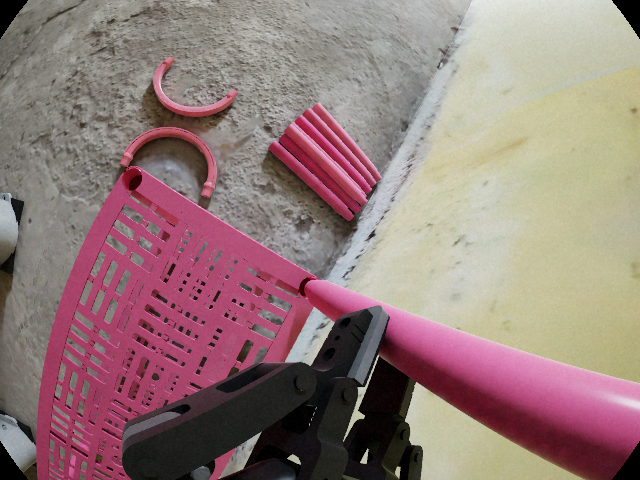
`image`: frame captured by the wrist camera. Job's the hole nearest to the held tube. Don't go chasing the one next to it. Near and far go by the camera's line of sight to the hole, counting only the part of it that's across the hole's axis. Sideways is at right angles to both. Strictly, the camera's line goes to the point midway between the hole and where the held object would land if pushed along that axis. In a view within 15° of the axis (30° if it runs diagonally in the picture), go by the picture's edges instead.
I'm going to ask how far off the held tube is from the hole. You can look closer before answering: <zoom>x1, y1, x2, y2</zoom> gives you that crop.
<zoom>260, 220, 360, 320</zoom>
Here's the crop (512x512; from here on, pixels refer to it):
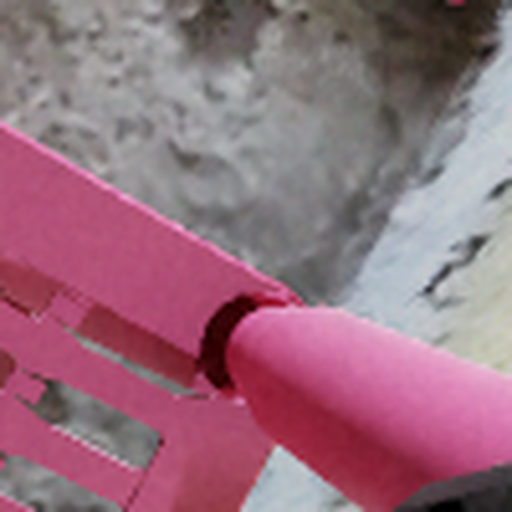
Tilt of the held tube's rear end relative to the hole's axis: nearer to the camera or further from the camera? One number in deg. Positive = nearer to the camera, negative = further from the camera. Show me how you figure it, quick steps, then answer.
If it were straight, the held tube would be seen about 21° from end-on
It's seen about 19° from end-on
Its rear end leans 21 - 19 = 2° nearer to the camera, so its leading end points further from the camera
Answer: +2
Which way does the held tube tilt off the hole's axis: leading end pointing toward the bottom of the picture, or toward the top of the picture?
up
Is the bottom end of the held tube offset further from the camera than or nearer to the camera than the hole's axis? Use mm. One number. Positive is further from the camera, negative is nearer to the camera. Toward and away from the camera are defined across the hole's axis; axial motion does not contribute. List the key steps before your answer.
Leading end at (274, 355), hole at (254, 348)
Gap along the axis ≈ 9.1 mm
Pushed straight in, it lands at (257, 349)
Its miss has a component of 2.9 px further from the camera
Scale that way ≈ 4.98 px/mm
Offset = 2.9 / 4.98 = 0.6 mm
Answer: +0.6
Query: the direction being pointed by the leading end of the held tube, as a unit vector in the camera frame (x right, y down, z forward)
[-0.31, 0.01, 0.95]
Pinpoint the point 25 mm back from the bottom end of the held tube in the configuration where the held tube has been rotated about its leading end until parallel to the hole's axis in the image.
(326, 372)
